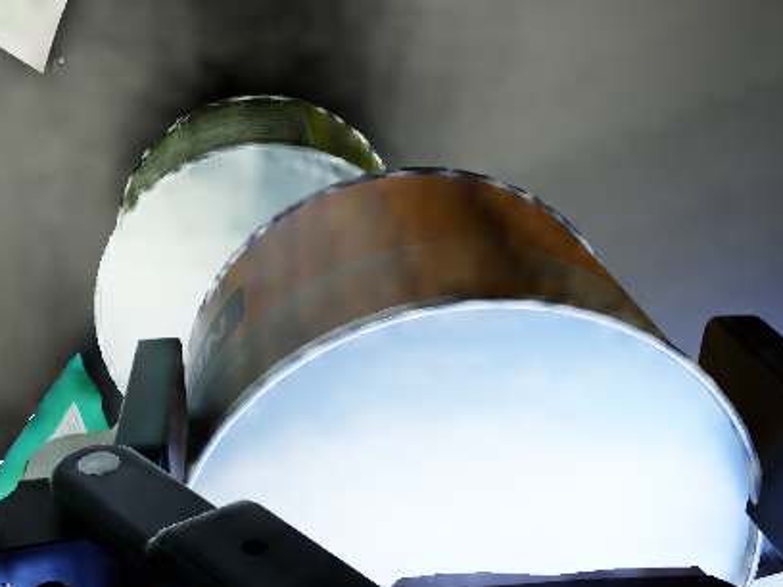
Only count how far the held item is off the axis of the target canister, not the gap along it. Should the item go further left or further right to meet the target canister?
left
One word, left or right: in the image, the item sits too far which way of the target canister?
right
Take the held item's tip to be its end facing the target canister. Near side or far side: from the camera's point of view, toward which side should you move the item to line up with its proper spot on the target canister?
Far side
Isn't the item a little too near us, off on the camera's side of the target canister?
Yes
